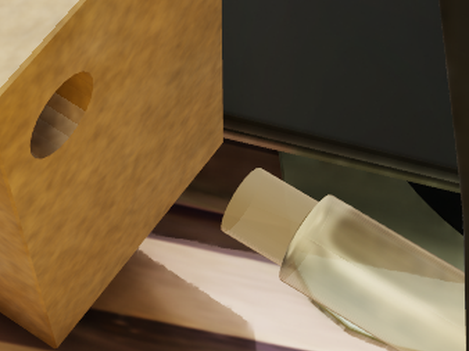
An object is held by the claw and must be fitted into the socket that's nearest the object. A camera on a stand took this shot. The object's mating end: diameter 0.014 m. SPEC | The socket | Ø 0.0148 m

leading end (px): (241, 199)
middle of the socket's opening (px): (62, 115)
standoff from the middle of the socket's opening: 29.8 mm
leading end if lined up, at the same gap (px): (229, 221)
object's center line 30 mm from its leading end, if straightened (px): (420, 312)
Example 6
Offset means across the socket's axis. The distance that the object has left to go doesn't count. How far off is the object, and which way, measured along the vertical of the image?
3.6 mm toward the top
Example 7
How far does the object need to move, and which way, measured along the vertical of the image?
3.6 mm toward the bottom
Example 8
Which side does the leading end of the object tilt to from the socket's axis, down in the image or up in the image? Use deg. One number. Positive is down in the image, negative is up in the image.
1
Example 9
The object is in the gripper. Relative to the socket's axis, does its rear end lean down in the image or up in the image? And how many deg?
up, 1°
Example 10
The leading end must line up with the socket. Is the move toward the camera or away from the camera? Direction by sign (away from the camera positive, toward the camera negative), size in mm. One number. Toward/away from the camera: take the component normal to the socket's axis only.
0.8
